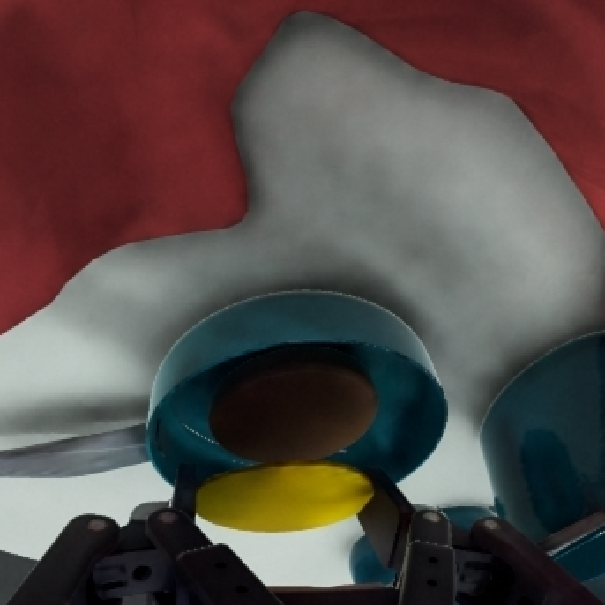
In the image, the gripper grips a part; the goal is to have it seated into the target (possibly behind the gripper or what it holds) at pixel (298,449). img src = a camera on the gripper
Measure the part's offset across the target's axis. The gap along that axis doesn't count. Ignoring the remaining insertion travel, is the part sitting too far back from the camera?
Yes.

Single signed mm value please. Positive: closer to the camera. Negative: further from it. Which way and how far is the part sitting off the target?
-4.1

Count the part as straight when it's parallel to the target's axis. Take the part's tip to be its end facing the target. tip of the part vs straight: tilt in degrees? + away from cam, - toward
-4°

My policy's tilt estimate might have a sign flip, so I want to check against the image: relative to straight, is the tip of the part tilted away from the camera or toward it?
The tip is tilted toward the camera.

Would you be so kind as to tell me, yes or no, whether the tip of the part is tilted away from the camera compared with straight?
No

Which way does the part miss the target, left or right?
left

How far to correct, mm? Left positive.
-7.8 mm

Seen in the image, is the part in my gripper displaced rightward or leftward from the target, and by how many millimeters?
Leftward, 7.8 mm

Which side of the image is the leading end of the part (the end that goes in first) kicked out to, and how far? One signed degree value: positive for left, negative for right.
-2°

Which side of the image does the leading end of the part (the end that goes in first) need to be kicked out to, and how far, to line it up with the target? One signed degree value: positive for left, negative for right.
2°

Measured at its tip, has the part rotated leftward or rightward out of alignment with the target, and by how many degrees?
Rightward, 2°
